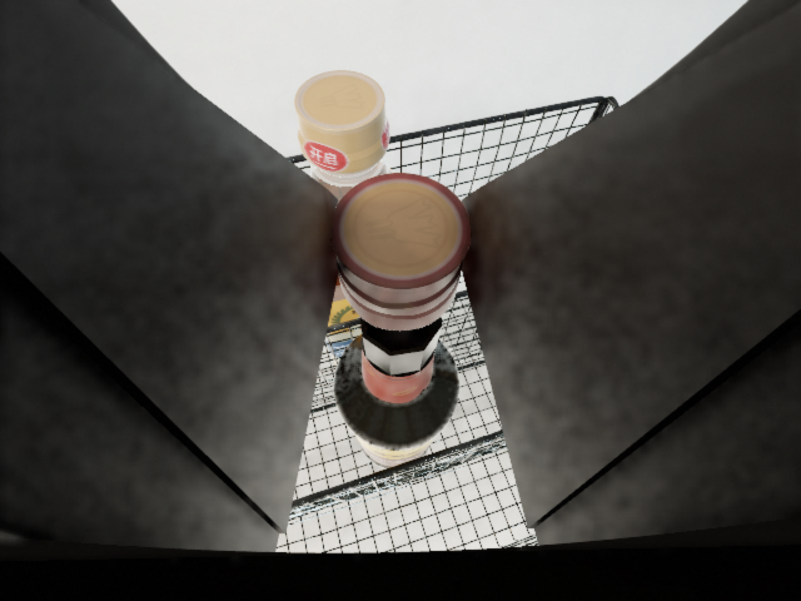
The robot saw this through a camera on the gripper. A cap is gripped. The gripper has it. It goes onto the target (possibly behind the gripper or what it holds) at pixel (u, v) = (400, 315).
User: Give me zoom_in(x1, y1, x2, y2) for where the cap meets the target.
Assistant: zoom_in(270, 160, 510, 400)
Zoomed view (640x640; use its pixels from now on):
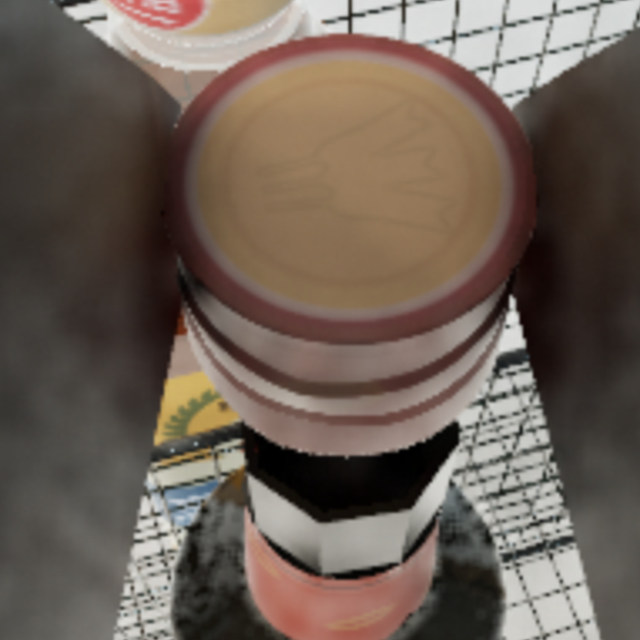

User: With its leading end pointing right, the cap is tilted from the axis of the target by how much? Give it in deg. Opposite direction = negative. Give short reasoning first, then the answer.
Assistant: Leading end at (346,319)
20 mm back along its center line: (348,206)
If it were straight, that would be at (349,204)
The difference has a component of 1.5 px left
At about 11.6 px/mm, that's 1.5 / 11.6 = 0.1 mm
Its upper end leans asin(0.1 / 20) = 0° that way
=> 0

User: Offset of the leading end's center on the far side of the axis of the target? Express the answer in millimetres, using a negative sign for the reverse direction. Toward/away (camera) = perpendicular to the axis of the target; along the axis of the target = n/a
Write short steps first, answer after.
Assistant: Leading end at (346,319), target at (347,415)
Gap along the axis ≈ 18.3 mm
Pushed straight on, it lands at (343,396)
Its miss has a component of 19.2 px farther from the camera
Scale that way ≈ 7.67 px/mm
Offset = 19.2 / 7.67 = 2.5 mm
=> 2.5
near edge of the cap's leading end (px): (340,463)
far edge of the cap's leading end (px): (350,193)
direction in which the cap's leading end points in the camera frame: [-0.01, 0.44, 0.90]
